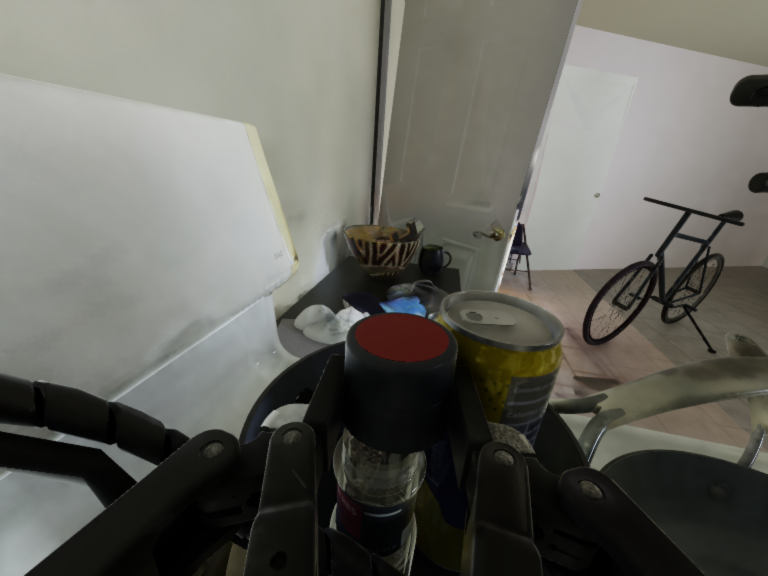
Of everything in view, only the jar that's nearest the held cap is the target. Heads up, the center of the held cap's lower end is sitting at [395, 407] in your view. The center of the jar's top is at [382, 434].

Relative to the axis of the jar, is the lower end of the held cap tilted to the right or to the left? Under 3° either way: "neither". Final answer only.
neither

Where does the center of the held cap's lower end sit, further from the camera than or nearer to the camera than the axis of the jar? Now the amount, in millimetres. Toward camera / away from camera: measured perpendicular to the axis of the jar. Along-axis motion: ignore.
0.0 mm

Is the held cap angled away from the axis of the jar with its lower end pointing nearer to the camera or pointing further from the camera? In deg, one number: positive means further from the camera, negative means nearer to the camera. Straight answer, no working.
-1

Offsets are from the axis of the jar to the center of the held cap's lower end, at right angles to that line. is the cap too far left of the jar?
no

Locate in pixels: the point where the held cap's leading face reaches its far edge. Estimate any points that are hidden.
[397, 374]

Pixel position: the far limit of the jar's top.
[385, 405]

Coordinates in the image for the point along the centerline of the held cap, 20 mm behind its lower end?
[399, 366]

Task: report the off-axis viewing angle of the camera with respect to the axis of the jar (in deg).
42°

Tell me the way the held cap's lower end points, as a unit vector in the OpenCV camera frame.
[-0.06, 0.93, 0.36]

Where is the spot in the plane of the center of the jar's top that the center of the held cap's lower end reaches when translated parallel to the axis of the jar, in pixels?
[392, 435]

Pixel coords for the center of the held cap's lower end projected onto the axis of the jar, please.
[384, 406]

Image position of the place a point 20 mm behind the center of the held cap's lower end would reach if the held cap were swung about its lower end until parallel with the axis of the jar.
[399, 367]

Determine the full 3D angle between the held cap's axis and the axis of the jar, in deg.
1°
